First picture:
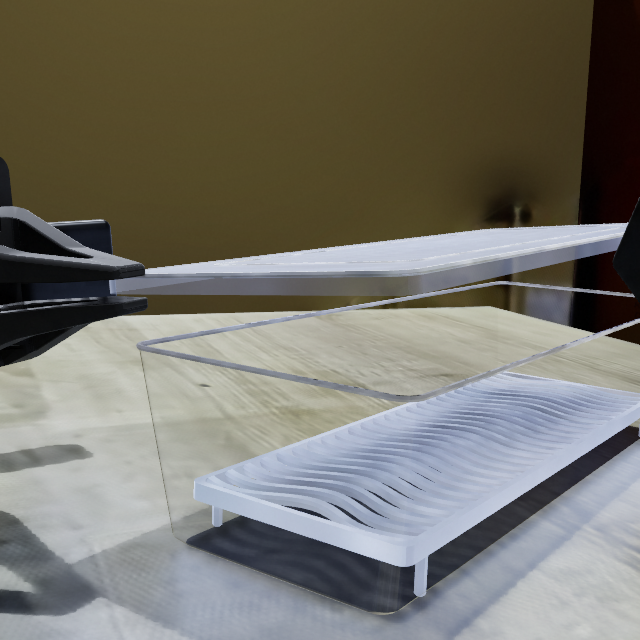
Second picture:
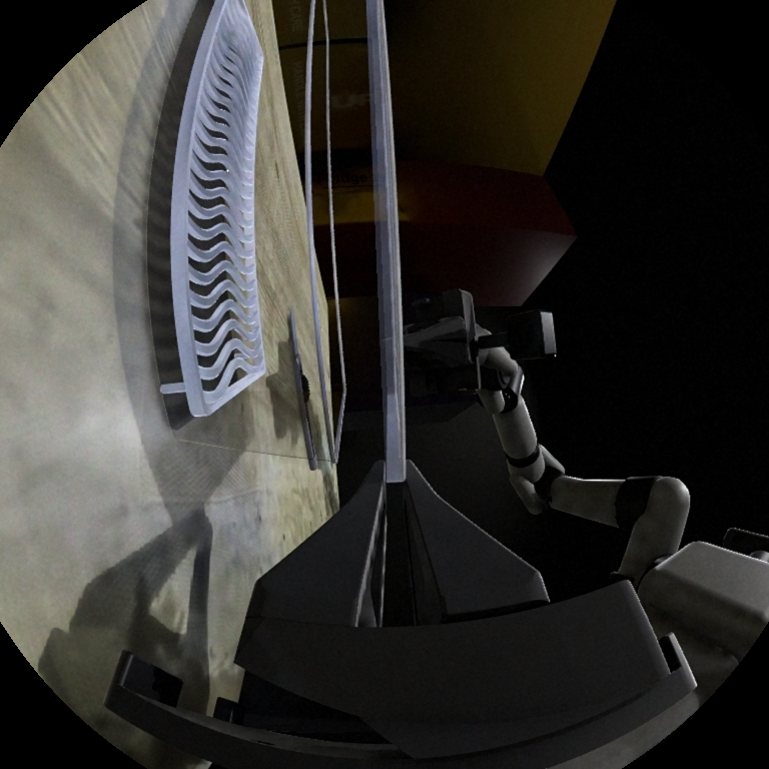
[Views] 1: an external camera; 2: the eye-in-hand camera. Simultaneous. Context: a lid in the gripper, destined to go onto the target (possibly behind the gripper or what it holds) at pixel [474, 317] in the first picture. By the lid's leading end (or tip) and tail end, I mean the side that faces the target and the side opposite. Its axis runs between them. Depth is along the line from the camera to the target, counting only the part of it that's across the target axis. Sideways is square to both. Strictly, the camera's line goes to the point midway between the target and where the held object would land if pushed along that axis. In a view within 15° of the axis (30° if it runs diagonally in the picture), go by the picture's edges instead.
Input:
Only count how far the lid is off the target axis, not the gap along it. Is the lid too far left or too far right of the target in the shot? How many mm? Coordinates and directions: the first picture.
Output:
Left, 4.3 mm
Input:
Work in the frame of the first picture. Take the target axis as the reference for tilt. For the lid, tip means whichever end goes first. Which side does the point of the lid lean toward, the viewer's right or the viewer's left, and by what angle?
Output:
The viewer's right, 6°
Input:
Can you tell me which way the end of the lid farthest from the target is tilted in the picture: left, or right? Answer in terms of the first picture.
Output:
Left
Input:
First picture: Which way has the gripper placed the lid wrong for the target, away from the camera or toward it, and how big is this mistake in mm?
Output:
Away from the camera, 0.9 mm.
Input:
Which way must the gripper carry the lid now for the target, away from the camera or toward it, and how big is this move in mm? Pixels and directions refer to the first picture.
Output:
Toward the camera, 0.9 mm.
